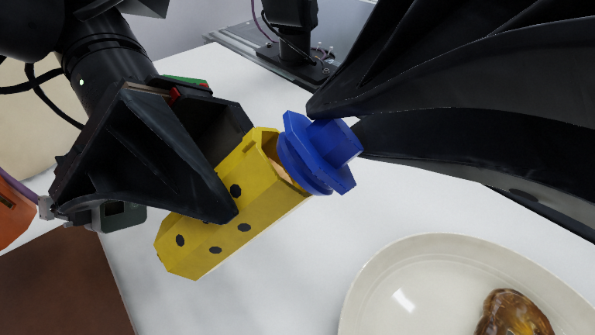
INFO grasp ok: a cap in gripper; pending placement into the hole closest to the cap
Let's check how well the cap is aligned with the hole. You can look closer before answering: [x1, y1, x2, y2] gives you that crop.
[200, 80, 400, 280]
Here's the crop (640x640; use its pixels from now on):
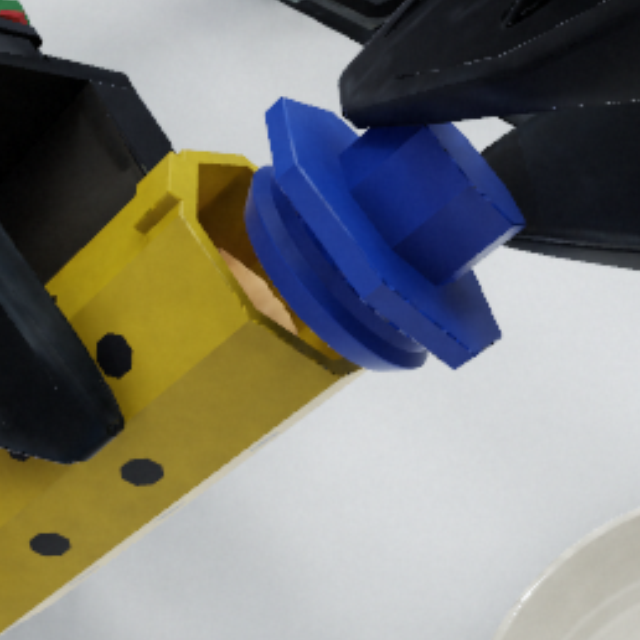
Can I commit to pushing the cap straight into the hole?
Not yet. Tilt the cap's tail end 2° toward the camera, pivoting on its leading end. Shift the cap 6.8 mm up in the image and 10.9 mm away from the camera. Then slide it straight in.
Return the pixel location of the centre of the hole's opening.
(287, 256)
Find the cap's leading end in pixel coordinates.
(324, 280)
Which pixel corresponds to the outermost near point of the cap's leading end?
(291, 312)
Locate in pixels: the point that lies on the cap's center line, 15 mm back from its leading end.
(396, 220)
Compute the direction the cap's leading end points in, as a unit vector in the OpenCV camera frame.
[-0.72, 0.60, 0.36]
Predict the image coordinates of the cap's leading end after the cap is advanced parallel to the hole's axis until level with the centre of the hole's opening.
(293, 305)
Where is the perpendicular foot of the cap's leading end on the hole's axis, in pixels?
(316, 231)
